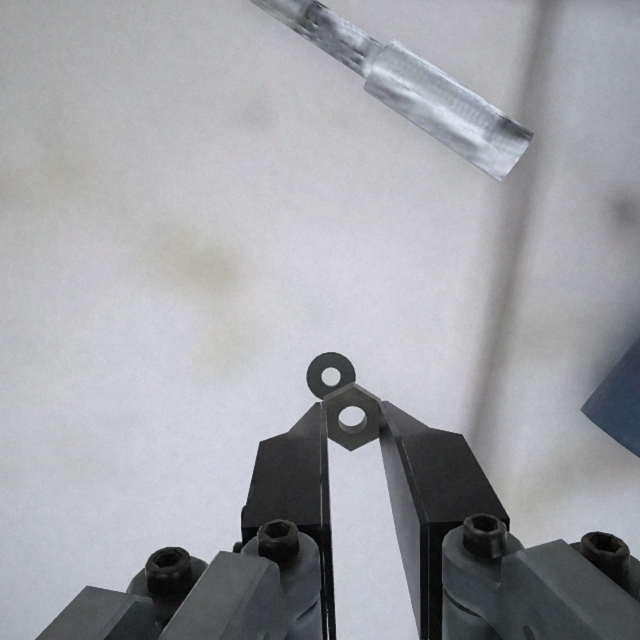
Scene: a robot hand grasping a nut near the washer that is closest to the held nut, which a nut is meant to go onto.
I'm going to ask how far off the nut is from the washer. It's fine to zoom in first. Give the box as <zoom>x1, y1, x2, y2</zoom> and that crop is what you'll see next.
<zoom>270, 320, 450, 500</zoom>
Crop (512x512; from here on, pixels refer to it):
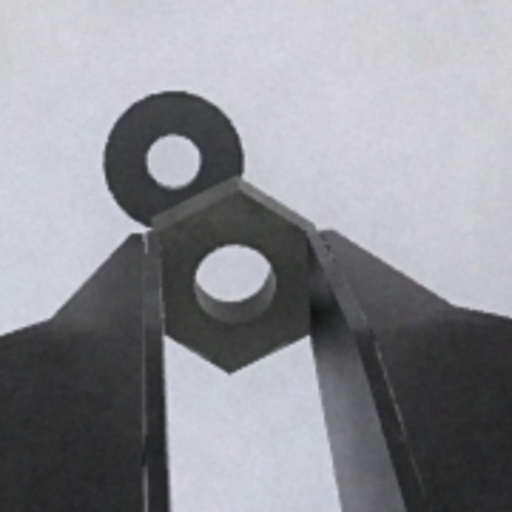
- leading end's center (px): (230, 262)
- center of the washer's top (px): (173, 162)
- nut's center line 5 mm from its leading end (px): (234, 280)
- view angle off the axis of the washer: 5 degrees
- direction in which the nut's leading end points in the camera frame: [0.00, -0.15, 0.99]

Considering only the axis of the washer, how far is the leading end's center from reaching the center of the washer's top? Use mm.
Hard to tell from nearly end-on: about 3 to 19 mm. A side view would settle it.
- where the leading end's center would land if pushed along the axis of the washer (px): (228, 252)
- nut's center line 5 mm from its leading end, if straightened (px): (232, 270)

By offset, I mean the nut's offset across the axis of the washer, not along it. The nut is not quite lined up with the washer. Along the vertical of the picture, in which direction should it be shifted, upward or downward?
Upward

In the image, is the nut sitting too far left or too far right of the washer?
Right

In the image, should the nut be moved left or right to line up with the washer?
Left

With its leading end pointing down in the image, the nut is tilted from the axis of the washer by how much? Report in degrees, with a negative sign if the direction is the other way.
-10

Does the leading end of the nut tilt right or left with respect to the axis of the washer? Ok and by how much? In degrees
left, 1 degree
